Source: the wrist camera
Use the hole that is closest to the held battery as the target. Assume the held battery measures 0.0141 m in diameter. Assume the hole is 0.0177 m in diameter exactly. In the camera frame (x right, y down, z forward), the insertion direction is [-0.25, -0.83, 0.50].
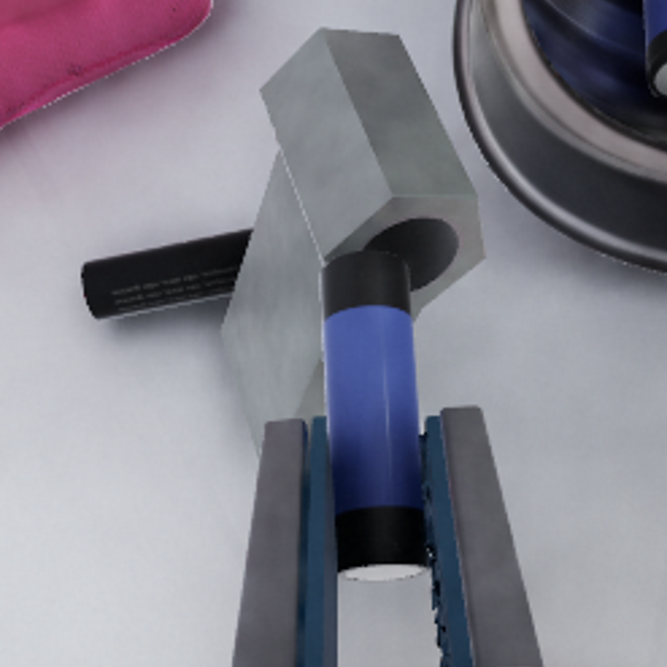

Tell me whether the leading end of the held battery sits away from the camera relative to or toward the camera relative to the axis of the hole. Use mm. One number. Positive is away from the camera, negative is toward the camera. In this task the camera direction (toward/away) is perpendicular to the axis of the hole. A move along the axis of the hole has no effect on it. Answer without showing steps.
-5

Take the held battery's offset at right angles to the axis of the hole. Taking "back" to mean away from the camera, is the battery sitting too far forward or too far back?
too far forward

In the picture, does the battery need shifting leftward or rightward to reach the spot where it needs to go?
It needs shifting rightward.

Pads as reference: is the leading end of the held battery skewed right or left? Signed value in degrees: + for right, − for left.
0

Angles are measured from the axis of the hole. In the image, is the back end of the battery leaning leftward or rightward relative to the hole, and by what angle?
Leftward, 17°

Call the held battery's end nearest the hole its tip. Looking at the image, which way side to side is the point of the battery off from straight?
Right

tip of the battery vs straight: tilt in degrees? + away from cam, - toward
-11°

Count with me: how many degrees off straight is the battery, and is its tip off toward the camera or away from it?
11 degrees, toward the camera.

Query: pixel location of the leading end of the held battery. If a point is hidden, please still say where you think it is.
[363, 262]

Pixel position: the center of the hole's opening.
[406, 258]

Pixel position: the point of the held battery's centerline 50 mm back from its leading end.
[382, 570]

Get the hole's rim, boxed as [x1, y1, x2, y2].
[354, 217, 458, 295]

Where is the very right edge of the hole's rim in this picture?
[457, 235]

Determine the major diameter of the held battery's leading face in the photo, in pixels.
85 px

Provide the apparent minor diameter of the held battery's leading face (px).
39 px

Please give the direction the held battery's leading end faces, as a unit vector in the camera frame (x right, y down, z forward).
[-0.04, -0.96, 0.26]

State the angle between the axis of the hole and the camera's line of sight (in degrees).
51°

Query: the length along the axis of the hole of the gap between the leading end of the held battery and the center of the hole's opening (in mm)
1 mm

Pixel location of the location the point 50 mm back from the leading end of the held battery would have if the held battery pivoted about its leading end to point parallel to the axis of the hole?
[468, 527]

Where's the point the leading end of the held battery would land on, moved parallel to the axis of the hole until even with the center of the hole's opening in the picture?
[360, 255]

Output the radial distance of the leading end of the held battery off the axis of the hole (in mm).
9 mm

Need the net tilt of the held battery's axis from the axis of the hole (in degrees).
20°
